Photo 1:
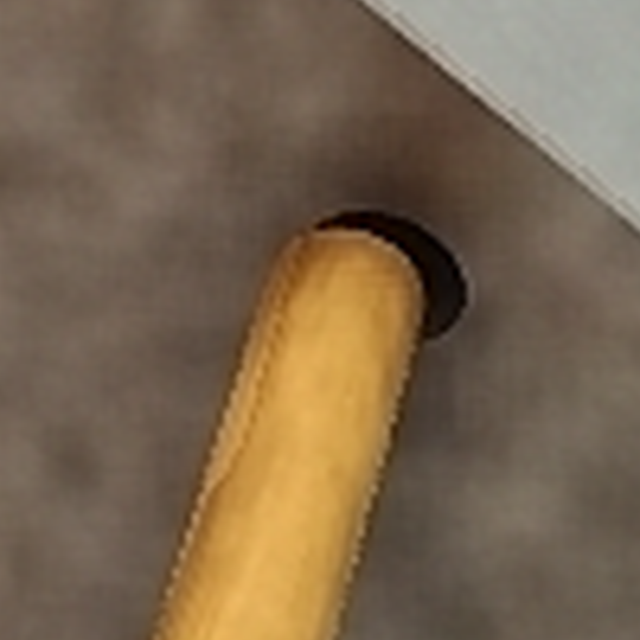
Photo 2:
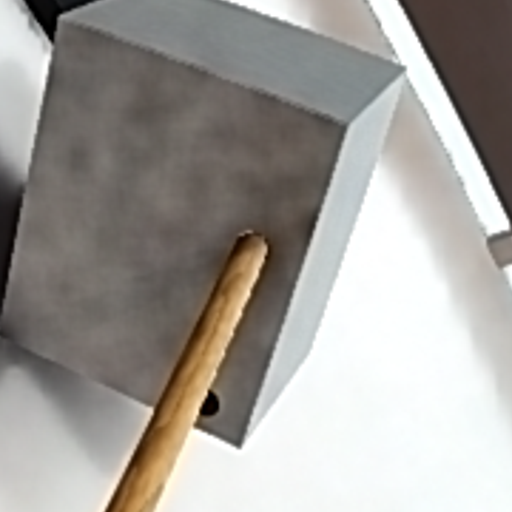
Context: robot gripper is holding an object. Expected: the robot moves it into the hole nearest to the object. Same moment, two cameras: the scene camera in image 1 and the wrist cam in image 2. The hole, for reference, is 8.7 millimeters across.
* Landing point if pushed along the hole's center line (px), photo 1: [361, 256]
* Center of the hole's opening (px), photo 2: [252, 248]
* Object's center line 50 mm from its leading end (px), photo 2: [205, 347]
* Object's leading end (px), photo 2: [252, 245]
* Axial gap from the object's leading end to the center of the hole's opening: 1.7 mm

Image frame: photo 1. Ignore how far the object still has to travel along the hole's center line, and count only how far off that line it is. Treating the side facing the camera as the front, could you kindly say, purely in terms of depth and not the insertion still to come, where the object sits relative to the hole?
In front of it
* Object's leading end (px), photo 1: [351, 278]
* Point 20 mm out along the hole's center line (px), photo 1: [264, 541]
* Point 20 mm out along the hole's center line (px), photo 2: [223, 278]
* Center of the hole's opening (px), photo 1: [383, 277]

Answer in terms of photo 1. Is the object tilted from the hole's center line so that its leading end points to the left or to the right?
Left

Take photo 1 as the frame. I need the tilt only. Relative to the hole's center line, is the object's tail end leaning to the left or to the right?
Right

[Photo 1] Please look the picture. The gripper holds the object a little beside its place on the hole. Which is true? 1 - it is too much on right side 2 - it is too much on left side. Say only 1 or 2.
2

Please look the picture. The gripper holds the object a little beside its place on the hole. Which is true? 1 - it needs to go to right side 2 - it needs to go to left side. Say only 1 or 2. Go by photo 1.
1
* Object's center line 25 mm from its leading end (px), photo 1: [261, 582]
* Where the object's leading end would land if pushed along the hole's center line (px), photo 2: [254, 243]
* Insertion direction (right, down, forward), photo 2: [0.46, -0.44, 0.77]

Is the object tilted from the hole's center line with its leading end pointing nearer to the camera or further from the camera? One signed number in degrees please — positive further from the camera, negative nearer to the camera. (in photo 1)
+8
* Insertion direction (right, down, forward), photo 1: [0.34, -0.64, 0.69]
